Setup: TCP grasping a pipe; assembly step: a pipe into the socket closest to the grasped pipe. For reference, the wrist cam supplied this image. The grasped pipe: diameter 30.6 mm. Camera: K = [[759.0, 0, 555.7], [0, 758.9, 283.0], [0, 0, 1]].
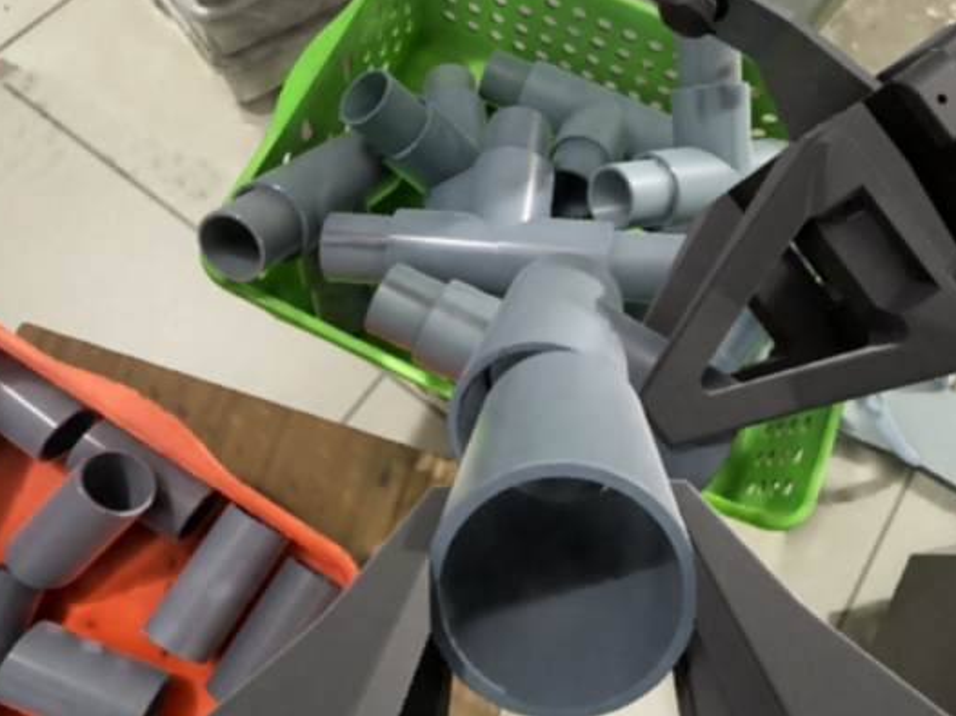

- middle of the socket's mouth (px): (538, 428)
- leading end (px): (562, 432)
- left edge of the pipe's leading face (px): (479, 418)
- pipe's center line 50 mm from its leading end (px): (561, 566)
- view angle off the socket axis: 24°
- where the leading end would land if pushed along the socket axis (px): (566, 403)

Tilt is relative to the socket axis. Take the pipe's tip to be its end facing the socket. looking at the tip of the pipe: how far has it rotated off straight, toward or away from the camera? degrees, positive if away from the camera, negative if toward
+7°

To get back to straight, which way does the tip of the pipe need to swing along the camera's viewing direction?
Toward the camera

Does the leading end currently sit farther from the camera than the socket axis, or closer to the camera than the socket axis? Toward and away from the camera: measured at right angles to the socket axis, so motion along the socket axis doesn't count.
closer

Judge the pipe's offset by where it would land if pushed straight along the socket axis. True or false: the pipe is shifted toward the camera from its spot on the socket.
True

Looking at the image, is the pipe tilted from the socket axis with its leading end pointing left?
yes

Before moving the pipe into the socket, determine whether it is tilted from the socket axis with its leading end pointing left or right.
left

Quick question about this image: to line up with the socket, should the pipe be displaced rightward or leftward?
It should be displaced leftward.

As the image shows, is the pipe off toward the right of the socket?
Yes
